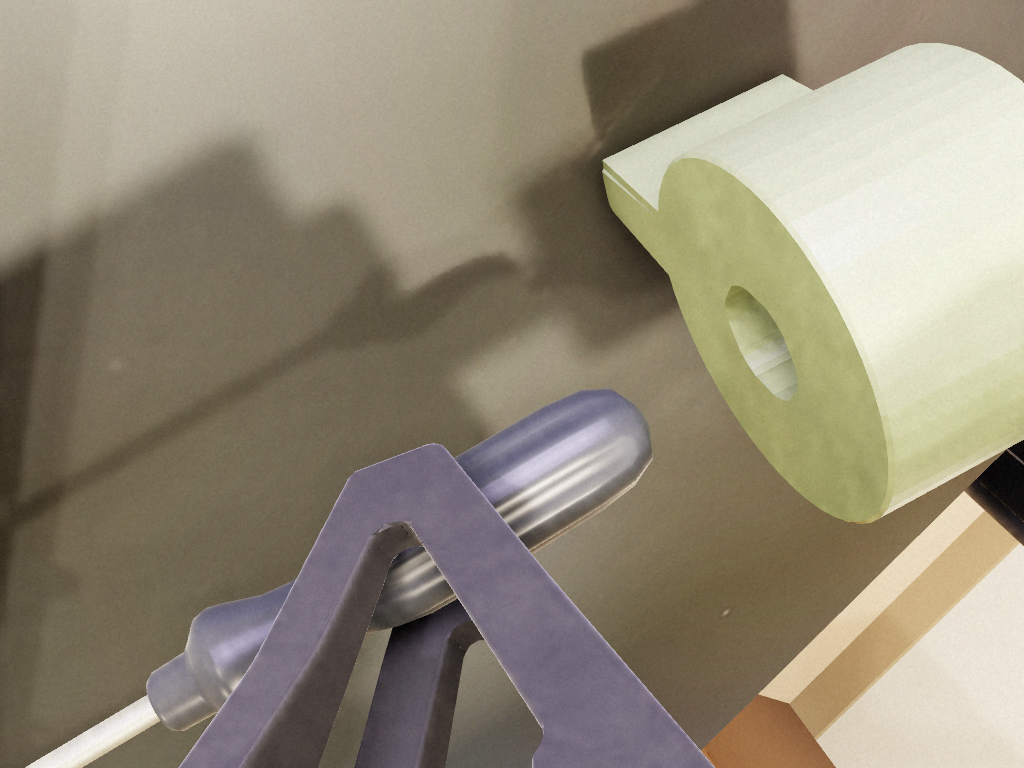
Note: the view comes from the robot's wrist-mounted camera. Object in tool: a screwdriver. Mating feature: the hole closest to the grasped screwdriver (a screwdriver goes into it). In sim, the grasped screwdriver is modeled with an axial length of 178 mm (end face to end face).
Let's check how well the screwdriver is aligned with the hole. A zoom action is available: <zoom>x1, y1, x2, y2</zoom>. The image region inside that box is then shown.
<zoom>460, 140, 940, 620</zoom>
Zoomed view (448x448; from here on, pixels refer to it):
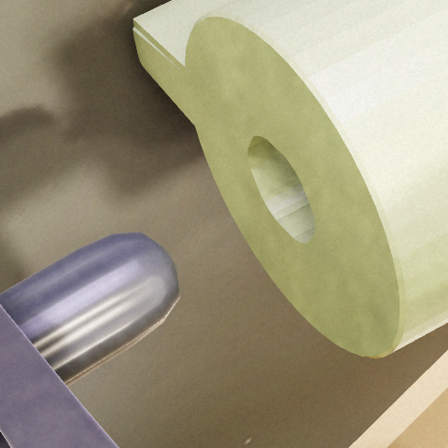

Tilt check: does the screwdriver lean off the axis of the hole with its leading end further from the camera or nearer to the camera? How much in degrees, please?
3° nearer

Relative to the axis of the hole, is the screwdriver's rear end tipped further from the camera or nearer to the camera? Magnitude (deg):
3° further

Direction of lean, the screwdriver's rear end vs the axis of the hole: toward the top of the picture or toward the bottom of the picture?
Down

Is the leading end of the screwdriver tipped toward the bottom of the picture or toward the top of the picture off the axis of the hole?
Up

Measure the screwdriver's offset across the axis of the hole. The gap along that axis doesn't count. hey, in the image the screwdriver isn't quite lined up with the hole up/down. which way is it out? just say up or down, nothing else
down

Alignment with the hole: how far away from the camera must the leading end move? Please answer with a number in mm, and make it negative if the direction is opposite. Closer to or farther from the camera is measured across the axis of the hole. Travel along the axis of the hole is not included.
-5.0
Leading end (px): [169, 258]
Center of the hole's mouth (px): [280, 189]
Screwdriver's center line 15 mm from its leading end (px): [88, 307]
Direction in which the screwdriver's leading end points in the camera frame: [0.86, -0.51, 0.07]
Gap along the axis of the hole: 19.6 mm
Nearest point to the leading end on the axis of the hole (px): [170, 245]
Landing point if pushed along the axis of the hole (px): [275, 203]
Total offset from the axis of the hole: 5.3 mm
